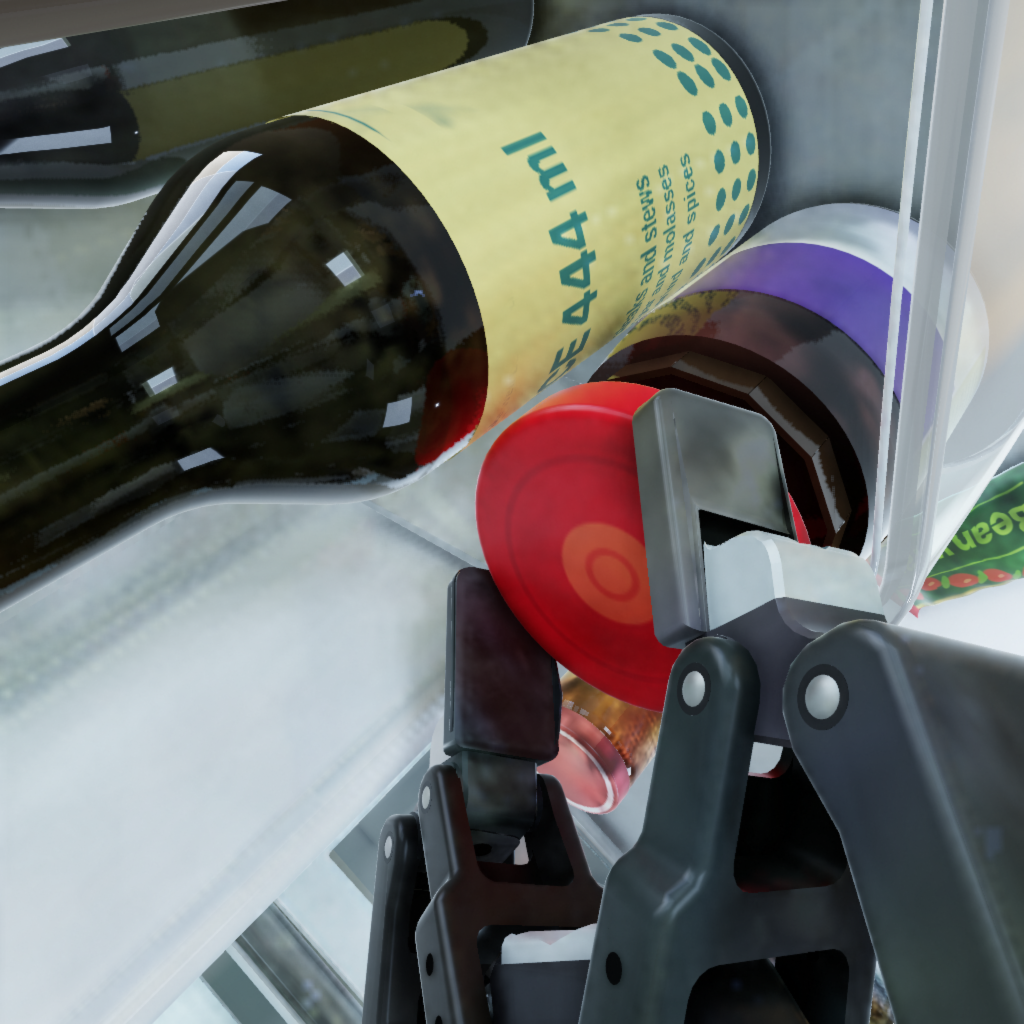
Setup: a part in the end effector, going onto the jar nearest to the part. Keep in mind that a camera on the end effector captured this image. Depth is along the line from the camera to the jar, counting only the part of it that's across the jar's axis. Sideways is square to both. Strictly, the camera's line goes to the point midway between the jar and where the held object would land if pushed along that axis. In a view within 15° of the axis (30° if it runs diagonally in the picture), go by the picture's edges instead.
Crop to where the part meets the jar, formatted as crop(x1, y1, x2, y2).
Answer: crop(444, 240, 1024, 820)
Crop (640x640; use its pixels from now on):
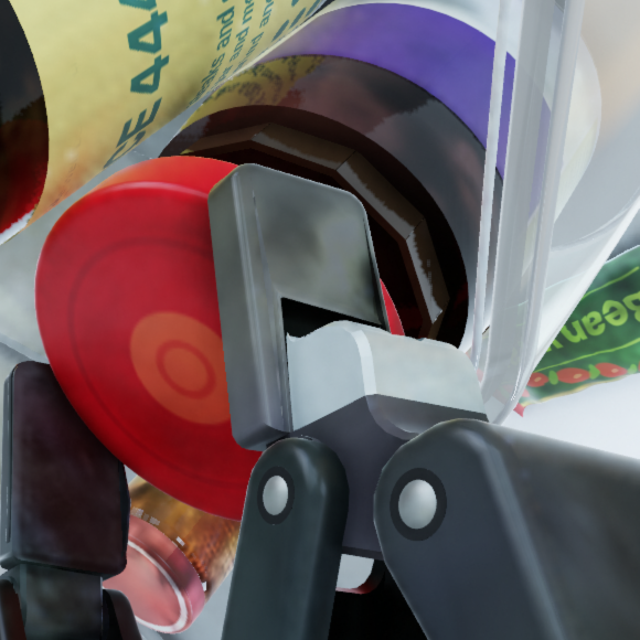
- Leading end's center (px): (219, 334)
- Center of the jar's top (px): (267, 291)
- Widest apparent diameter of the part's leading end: 392 px
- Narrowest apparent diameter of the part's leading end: 279 px
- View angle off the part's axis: 44.6°
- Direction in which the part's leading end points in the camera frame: [0.59, -0.48, 0.65]
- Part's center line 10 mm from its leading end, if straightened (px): (186, 367)
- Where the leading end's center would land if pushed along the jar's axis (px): (264, 288)
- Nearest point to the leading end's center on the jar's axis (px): (222, 337)
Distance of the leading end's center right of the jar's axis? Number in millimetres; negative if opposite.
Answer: -0.7
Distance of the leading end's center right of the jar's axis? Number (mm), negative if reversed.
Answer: -0.7
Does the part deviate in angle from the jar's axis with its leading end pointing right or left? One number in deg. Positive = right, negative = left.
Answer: -0.5
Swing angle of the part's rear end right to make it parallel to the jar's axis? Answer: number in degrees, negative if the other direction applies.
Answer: -0.5
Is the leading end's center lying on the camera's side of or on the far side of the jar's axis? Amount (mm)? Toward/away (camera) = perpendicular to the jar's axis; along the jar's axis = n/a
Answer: Camera's side, 0.1 mm
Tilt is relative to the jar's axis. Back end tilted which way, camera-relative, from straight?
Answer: Toward the camera.
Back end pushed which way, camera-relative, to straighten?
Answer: Away from the camera.
